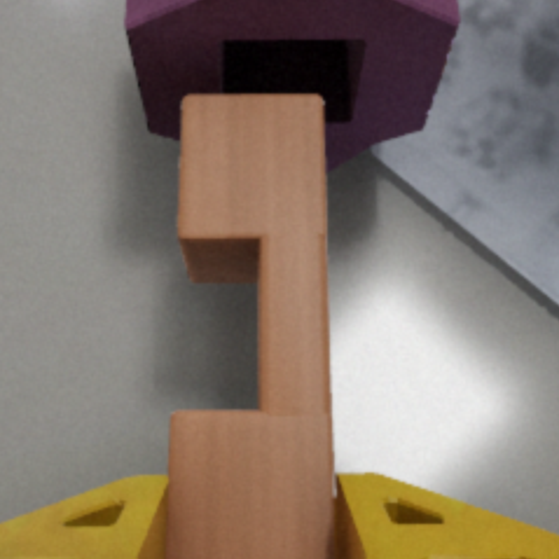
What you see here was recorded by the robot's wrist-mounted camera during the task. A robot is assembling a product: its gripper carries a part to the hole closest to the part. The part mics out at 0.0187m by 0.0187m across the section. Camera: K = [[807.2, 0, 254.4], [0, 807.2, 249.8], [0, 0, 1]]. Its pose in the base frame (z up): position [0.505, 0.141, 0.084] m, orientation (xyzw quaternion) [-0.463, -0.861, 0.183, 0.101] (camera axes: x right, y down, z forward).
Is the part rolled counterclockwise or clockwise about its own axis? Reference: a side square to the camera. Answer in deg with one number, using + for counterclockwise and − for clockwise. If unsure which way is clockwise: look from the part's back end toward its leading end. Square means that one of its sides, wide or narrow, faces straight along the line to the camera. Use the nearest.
1.0
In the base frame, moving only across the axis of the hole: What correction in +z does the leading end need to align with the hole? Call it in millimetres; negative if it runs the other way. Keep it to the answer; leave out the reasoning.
0.5
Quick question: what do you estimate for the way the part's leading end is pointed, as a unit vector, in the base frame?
[-0.83, -0.55, 0.07]
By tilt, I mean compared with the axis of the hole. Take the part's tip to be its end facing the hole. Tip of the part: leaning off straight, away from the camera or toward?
Toward
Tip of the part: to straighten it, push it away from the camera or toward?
Away
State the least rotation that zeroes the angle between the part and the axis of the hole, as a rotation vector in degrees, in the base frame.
[2, -3, 1]
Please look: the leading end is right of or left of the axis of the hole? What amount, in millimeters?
Left, 5.2 mm
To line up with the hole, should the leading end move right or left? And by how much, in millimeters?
Right, 5.2 mm
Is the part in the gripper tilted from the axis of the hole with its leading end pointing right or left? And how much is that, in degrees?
Right, 0.9°
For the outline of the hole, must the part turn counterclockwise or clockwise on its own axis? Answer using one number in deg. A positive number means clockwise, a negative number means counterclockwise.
0.6
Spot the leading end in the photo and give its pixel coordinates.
(253, 126)
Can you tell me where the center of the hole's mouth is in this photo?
(289, 84)
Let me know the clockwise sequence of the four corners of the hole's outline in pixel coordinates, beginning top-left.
(216, 40), (367, 39), (351, 122), (222, 124)
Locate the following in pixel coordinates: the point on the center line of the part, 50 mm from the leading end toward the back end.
(252, 494)
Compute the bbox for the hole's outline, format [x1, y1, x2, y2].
[216, 39, 367, 124]
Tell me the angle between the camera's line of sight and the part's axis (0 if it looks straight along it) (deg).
61.0°
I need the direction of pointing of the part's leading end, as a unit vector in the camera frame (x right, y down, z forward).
[0.00, -0.94, 0.35]
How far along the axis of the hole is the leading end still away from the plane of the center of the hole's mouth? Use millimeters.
6.7 mm
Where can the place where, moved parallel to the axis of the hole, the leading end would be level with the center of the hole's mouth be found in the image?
(253, 87)
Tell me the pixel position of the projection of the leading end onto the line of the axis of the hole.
(290, 124)
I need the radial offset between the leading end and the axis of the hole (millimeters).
5.2 mm
